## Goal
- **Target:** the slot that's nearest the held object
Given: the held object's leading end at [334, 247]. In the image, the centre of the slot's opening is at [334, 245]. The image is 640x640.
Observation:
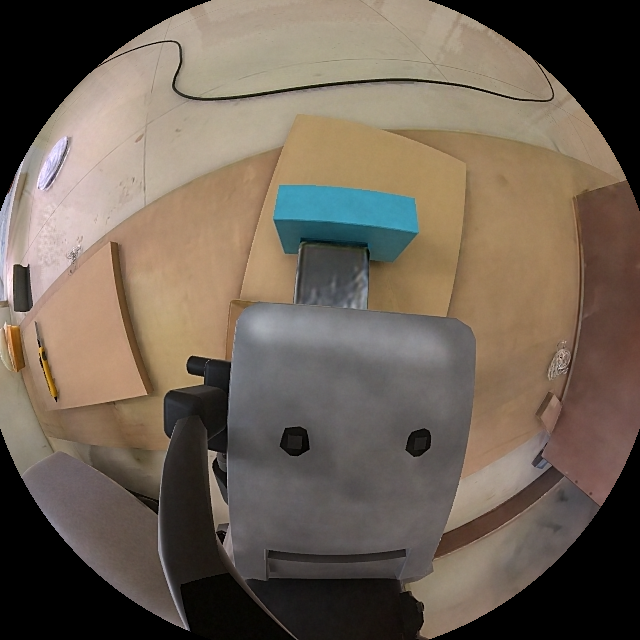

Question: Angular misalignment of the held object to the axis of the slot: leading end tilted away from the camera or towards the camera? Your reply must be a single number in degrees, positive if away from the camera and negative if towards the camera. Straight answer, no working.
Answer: -3

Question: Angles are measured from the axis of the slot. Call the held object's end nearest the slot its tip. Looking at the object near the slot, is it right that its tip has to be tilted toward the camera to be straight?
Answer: No
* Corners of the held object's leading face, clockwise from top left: [300, 240], [369, 247], [365, 254], [301, 248]
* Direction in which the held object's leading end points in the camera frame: [0.08, -0.99, 0.07]
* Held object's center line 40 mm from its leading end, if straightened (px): [331, 292]
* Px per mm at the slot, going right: 1.1
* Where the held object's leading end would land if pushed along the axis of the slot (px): [334, 243]

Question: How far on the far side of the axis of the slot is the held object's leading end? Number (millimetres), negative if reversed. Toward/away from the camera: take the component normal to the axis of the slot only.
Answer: -4

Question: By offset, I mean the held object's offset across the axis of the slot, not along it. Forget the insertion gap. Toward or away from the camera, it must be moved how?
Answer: Away from the camera
